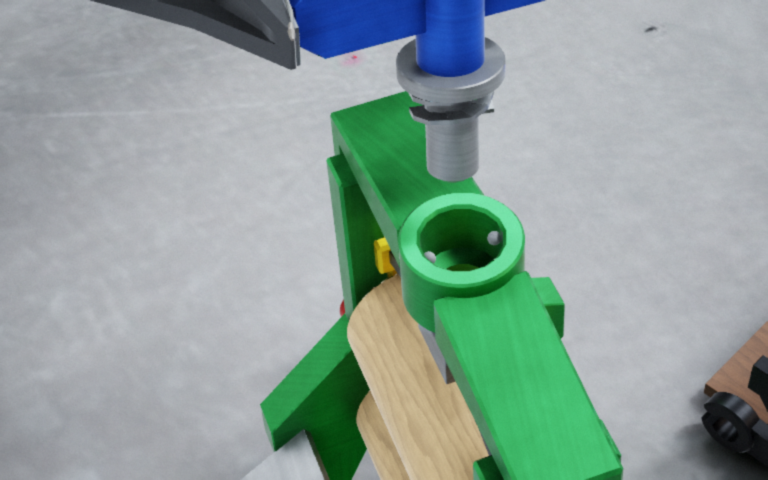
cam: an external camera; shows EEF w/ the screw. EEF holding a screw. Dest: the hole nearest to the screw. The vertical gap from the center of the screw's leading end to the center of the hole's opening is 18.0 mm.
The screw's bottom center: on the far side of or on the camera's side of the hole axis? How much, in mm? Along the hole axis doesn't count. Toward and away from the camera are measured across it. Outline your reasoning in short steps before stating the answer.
Bottom at [453, 171], hole at [461, 237]
Gap along the axis ≈ 18.0 mm
Pushed straight in, it lands at [455, 223]
Its miss has a component of 14.3 px away from the camera
Scale that way ≈ 3.15 px/mm
Offset = 14.3 / 3.15 = 4.5 mm
So: 4.5 mm to the far side

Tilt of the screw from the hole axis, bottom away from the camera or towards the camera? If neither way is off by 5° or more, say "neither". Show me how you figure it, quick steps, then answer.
If it were straight, the screw would be seen about 44° from end-on
It's seen about 54° from end-on
Its back end leans 54 - 44 = 10° away from the camera, so its bottom points towards the camera
So: towards

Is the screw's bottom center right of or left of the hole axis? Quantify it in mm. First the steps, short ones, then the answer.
Bottom at [453, 171], hole at [461, 237]
Gap along the axis ≈ 18.0 mm
Pushed straight in, it lands at [455, 223]
Its miss has a component of 5.8 px left
Scale that way ≈ 4.22 px/mm
Offset = 5.8 / 4.22 = 1.4 mm
So: 1.4 mm left

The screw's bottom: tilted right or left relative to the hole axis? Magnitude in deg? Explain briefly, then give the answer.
Bottom at [453, 171]
30 mm back along its center line: [450, 60]
If it were straight, that would be at [448, 75]
The difference has a component of 2.3 px right
At about 4.59 px/mm, that's 2.3 / 4.59 = 0.5 mm
Its back end leans asin(0.5 / 30) = 1° that way, so its bottom points left
So: 1° left

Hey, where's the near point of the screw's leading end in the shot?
[453, 186]

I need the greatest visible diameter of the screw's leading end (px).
52

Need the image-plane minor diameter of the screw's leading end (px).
30

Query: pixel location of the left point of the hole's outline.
[418, 239]

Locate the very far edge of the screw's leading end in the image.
[452, 156]

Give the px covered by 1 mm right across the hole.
4.2

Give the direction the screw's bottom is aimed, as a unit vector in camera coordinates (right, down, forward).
[0.04, 0.79, 0.62]

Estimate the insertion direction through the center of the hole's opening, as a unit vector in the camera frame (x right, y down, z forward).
[0.06, 0.66, 0.75]
